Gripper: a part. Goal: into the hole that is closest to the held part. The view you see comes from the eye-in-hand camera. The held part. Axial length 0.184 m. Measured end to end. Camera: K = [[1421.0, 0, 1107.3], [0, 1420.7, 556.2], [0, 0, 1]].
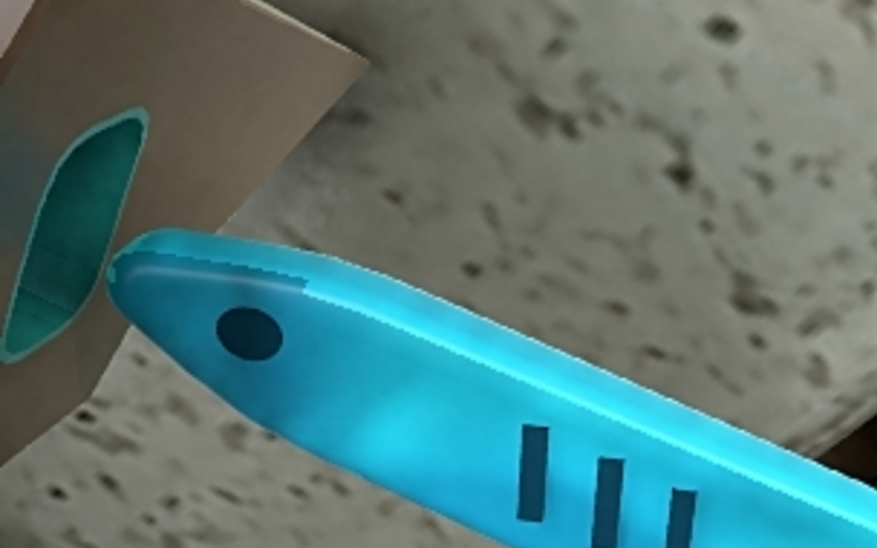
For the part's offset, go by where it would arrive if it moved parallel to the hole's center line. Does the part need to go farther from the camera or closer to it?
Closer to the camera, by 2.0 mm.
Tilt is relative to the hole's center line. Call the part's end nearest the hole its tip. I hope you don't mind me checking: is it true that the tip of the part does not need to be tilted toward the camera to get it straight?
Yes
